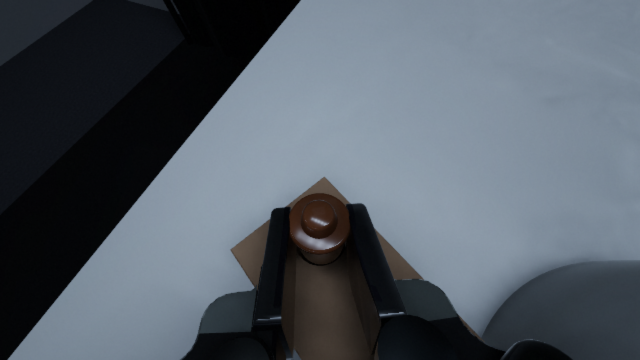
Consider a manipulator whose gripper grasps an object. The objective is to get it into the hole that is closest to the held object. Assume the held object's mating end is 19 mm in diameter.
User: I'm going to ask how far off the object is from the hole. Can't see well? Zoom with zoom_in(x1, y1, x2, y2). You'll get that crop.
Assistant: zoom_in(250, 170, 360, 280)
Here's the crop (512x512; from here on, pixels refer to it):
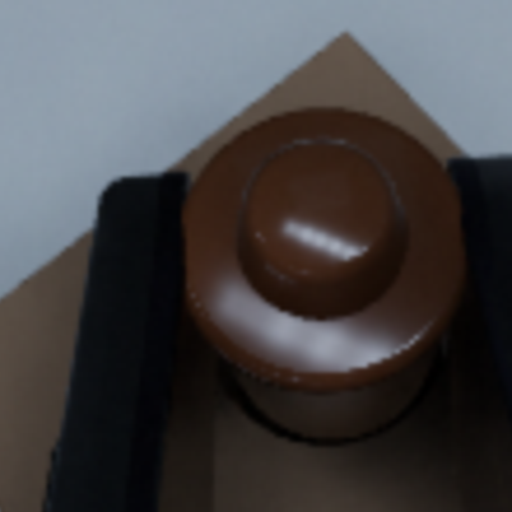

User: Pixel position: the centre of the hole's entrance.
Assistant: [327, 317]

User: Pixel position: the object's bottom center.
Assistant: [332, 335]

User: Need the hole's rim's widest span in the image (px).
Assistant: 247 px

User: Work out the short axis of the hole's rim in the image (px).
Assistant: 243 px

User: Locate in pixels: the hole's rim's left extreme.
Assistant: [205, 318]

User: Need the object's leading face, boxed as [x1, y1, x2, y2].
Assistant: [231, 238, 434, 440]

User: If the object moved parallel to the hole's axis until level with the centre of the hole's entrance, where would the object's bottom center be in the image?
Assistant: [333, 339]

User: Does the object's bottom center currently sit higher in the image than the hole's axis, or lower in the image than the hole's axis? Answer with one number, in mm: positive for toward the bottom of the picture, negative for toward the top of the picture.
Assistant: 1.9

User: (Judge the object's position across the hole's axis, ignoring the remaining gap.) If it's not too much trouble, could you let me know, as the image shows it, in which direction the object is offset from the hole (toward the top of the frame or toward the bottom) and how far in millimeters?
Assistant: Toward the bottom of the frame, 1.9 mm

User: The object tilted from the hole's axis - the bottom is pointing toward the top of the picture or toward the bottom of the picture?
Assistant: Down

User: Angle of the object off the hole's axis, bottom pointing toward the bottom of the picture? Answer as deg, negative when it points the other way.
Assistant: 3.0

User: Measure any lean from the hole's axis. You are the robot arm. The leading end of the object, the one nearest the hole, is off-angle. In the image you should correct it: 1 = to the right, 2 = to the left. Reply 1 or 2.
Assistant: 1

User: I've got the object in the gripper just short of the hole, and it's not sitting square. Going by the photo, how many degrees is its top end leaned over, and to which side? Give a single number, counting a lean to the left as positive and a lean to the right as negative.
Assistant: -1.5°

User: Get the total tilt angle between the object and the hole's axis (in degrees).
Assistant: 3.4°
